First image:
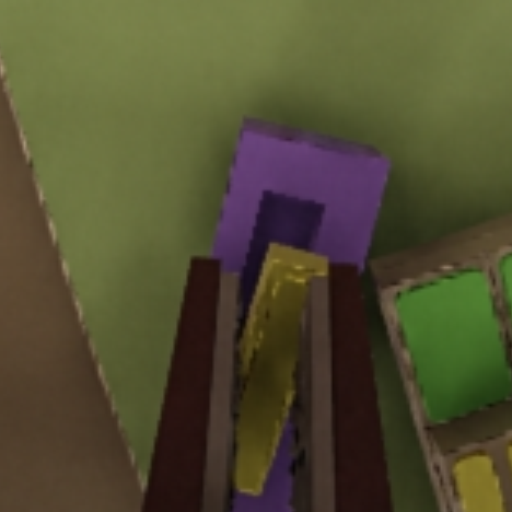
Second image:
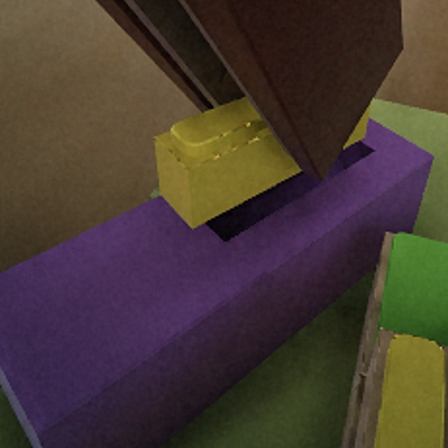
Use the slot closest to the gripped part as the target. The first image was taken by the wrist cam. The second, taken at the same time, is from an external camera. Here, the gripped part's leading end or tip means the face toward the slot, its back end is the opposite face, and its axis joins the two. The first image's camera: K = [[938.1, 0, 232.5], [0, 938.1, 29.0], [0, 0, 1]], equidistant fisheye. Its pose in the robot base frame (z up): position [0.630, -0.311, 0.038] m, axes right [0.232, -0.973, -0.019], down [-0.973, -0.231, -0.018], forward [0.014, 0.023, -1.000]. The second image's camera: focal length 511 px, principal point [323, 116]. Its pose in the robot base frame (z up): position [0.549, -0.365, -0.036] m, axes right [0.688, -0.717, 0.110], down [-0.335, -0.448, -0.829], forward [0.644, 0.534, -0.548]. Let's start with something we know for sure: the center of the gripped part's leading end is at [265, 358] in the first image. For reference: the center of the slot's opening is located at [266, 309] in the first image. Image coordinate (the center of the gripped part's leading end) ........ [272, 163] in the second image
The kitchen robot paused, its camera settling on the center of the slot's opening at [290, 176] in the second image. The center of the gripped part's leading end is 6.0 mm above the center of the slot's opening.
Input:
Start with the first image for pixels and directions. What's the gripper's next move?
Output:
Twist the gripped part 3° anticlockwise, as seen from its back end. Shift the gripped part 5.3 mm toward the viewer. Then push it straight in.
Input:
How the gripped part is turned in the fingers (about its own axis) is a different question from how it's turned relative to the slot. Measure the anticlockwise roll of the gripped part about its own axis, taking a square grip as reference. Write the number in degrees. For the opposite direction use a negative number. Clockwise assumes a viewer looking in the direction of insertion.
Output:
-13
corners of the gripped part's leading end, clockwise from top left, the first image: [270, 242], [327, 257], [259, 464], [205, 450]
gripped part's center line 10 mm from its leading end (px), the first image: [265, 385]
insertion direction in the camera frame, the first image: [0.02, 0.02, 1.00]
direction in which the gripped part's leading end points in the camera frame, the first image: [0.02, 0.00, 1.00]
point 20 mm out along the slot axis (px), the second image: [301, 65]
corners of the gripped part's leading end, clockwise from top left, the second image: [160, 194], [331, 115], [364, 137], [192, 229]
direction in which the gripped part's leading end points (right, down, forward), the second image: [-0.10, 0.82, 0.56]
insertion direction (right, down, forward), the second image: [-0.11, 0.83, 0.55]
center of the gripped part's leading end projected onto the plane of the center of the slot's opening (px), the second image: [270, 193]
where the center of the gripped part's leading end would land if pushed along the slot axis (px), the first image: [264, 344]
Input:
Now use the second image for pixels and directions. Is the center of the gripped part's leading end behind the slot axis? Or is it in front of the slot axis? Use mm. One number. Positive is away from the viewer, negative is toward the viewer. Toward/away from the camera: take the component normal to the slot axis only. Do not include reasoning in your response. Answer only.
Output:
-4.5
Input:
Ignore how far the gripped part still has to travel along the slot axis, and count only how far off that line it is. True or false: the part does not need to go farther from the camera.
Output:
False
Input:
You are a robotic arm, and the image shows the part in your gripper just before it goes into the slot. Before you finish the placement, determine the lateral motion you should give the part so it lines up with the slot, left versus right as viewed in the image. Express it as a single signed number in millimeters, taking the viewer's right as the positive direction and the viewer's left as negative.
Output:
+2.9 mm
